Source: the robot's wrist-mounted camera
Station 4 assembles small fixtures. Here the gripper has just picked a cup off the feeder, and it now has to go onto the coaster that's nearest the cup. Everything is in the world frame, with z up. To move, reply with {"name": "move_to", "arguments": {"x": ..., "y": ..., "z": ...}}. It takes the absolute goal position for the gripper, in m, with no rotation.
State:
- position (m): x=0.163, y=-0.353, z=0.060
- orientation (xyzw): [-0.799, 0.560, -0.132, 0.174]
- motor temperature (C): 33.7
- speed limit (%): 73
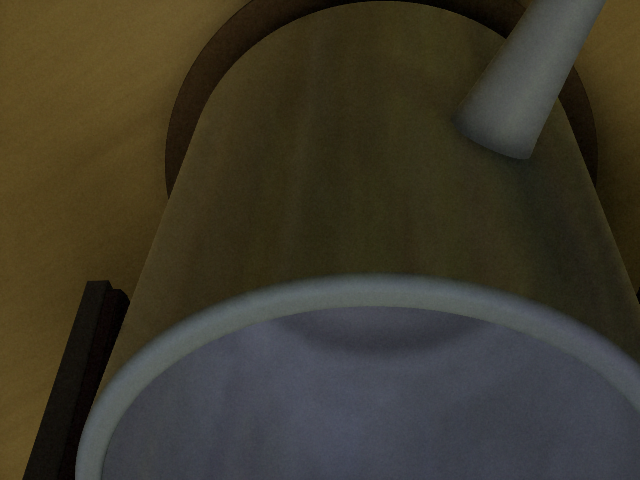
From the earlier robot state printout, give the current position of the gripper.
x=0.163, y=-0.353, z=0.060
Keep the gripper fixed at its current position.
{"name": "move_to", "arguments": {"x": 0.163, "y": -0.353, "z": 0.060}}
